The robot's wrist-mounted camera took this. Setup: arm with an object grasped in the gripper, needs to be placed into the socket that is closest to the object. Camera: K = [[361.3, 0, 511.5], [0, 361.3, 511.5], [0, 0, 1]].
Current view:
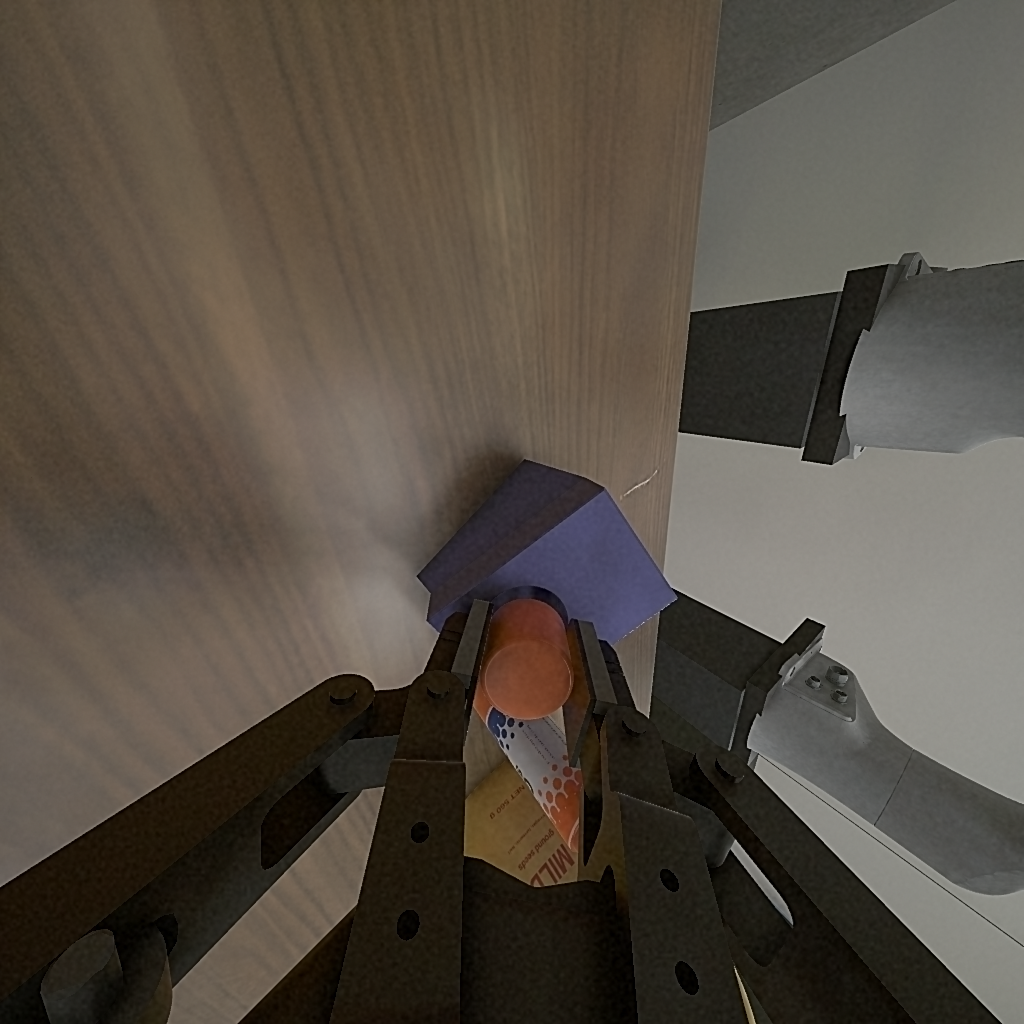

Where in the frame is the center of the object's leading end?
(526, 634)

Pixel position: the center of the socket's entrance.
(524, 626)

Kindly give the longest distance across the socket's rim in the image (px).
90 px

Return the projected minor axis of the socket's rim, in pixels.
78 px

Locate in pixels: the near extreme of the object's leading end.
(516, 599)

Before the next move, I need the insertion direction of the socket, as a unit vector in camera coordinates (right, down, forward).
[-0.14, -0.26, 0.96]

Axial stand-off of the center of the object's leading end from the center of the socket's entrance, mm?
4.2 mm

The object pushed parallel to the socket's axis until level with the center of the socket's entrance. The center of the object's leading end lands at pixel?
(524, 627)

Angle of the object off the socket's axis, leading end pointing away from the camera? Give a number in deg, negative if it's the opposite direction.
6.0

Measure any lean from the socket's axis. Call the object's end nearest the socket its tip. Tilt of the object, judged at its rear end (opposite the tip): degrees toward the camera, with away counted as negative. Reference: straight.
6.0°

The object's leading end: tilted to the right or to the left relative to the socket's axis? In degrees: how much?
right, 8.8 degrees

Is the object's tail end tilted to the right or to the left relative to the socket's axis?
left

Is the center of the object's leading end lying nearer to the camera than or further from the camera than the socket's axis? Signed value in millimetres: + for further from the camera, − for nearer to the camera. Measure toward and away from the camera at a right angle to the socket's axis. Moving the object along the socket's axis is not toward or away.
0.3
